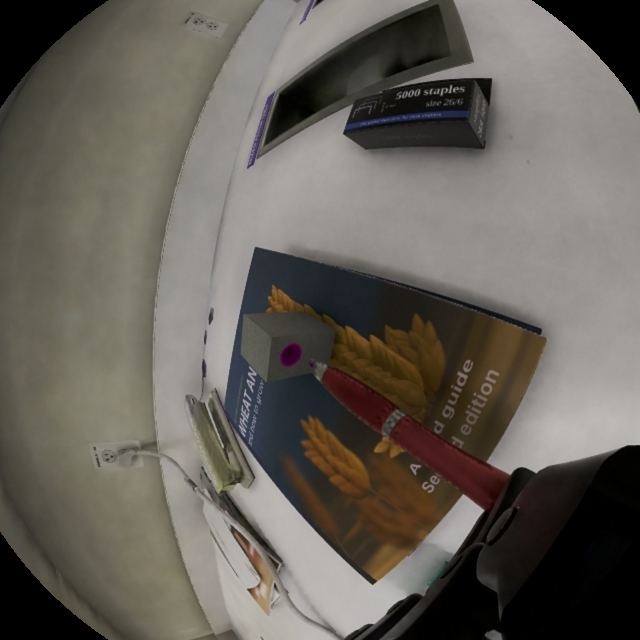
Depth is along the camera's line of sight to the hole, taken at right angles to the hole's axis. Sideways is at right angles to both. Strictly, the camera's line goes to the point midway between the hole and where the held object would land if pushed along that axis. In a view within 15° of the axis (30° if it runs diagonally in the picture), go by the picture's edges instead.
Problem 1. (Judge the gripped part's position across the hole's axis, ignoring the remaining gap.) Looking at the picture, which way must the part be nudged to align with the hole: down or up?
Down
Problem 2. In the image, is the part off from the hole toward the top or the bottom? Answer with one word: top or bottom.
top
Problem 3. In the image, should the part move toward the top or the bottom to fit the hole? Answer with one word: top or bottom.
bottom
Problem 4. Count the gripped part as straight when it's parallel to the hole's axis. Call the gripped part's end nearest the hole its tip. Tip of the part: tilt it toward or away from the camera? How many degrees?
Toward, 4°
